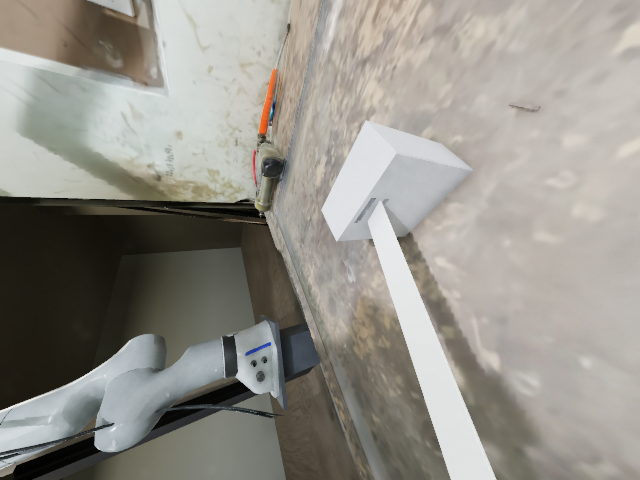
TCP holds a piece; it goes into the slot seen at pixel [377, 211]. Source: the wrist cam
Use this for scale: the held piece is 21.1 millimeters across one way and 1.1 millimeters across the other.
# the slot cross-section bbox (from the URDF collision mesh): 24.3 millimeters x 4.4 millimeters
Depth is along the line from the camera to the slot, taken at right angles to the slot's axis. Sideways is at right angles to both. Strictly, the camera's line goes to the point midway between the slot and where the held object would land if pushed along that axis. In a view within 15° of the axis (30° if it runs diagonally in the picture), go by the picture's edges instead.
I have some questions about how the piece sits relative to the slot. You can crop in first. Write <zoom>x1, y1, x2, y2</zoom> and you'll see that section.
<zoom>310, 170, 450, 310</zoom>
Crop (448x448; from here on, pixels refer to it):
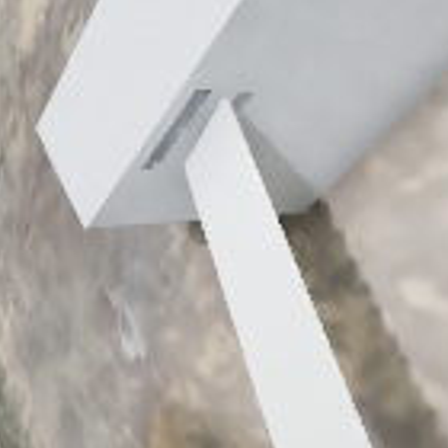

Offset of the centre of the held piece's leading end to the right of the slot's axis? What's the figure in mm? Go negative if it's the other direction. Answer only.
-2.2

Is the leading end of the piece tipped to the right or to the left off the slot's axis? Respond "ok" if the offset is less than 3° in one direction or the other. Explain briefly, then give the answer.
Leading end at (204, 134)
50 mm back along its center line: (279, 336)
If it were straight, that would be at (338, 332)
The difference has a component of 49.8 px to the left
At about 5.92 px/mm, that's 49.8 / 5.92 = 8.4 mm
Its back end leans asin(8.4 / 50) = 10° that way, so its leading end points to the right
Answer: right

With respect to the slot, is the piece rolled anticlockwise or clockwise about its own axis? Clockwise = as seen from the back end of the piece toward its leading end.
anticlockwise

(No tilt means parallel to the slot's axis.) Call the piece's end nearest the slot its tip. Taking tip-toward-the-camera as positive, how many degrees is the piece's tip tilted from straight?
-12 degrees

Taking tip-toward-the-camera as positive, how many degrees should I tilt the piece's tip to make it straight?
12 degrees

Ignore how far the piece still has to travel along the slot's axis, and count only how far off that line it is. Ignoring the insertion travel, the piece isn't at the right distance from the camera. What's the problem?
It's too close to the camera.

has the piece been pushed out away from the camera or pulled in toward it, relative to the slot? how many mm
pulled in toward the camera, 6.0 mm

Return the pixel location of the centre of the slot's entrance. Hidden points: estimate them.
(216, 132)

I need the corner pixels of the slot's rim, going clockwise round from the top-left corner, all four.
(240, 91), (254, 92), (194, 168), (181, 169)

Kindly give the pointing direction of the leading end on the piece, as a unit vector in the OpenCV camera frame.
[-0.09, -0.78, 0.62]

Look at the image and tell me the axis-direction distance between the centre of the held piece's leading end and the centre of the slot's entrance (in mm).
2.2 mm

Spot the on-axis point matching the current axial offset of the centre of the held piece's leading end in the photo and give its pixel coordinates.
(220, 139)

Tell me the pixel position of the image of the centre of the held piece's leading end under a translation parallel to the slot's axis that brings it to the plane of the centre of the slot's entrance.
(199, 127)
